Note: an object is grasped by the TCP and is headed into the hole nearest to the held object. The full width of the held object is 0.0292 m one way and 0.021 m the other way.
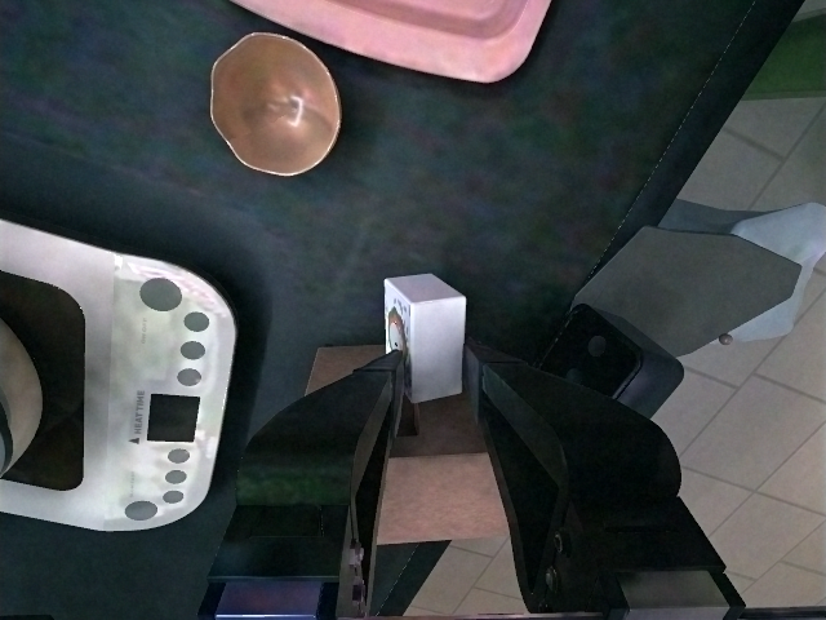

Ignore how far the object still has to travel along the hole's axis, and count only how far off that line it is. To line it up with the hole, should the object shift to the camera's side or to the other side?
the camera's side
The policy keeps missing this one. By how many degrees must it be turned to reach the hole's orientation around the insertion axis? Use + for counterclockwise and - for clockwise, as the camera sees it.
-17°
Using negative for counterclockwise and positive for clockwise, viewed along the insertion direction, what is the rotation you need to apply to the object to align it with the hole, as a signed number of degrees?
+17°
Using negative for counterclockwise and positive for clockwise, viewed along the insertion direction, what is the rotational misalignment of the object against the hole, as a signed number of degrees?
-17°
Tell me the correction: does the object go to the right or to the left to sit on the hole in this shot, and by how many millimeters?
To the left, 12 millimeters
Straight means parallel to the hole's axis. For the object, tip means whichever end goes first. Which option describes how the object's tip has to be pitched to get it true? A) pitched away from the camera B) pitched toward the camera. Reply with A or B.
A
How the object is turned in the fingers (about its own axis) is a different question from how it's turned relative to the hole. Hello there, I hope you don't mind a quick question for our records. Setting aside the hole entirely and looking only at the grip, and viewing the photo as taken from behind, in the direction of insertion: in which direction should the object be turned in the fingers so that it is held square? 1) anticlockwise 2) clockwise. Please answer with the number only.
2
